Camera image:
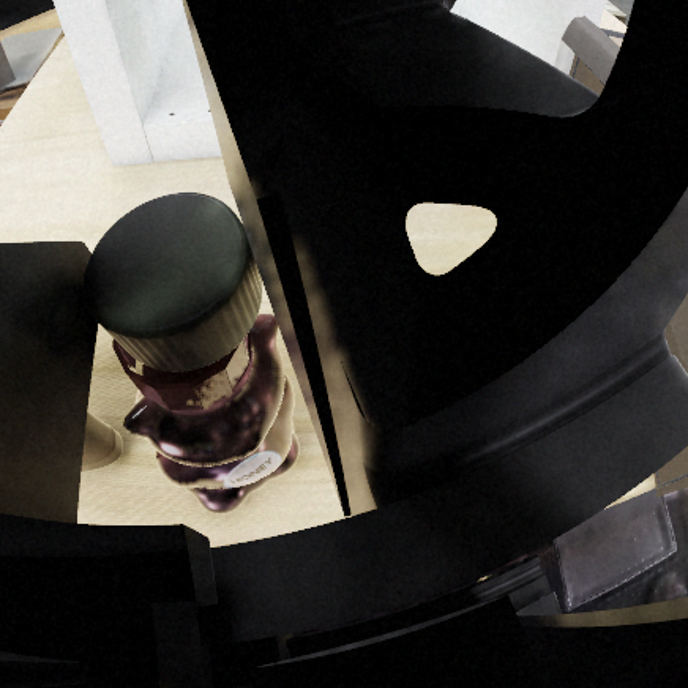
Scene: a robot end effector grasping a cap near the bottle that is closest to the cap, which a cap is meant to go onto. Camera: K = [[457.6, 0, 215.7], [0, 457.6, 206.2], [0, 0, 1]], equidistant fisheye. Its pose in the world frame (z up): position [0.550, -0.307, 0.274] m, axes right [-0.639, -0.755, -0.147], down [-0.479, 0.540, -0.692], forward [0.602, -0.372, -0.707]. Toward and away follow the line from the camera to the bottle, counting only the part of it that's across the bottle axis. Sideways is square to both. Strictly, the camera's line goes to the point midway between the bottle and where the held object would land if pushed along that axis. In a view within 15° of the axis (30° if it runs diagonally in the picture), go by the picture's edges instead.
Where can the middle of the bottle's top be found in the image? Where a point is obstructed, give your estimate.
(176, 327)

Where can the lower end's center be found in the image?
(185, 297)

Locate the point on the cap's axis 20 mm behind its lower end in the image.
(157, 255)

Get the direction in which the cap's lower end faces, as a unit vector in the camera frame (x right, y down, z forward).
[0.25, 0.60, 0.76]

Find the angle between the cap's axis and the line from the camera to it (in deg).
32°

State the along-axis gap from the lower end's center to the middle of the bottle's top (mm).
5.4 mm

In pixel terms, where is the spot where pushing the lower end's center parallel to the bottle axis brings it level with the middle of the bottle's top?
(190, 309)

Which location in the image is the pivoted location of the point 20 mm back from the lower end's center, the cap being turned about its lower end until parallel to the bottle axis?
(167, 246)

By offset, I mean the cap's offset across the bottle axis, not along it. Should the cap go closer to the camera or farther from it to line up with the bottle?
Closer

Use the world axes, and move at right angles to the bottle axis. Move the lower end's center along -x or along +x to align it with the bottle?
-x

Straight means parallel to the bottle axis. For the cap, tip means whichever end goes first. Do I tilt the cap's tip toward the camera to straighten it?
Yes.

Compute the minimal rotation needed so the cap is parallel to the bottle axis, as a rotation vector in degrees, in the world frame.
[8, 1, 0]

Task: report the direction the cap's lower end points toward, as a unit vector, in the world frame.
[0.01, -0.14, -0.99]

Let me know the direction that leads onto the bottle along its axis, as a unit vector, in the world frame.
[0.00, 0.00, -1.00]

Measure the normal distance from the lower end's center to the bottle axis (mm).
6.2 mm
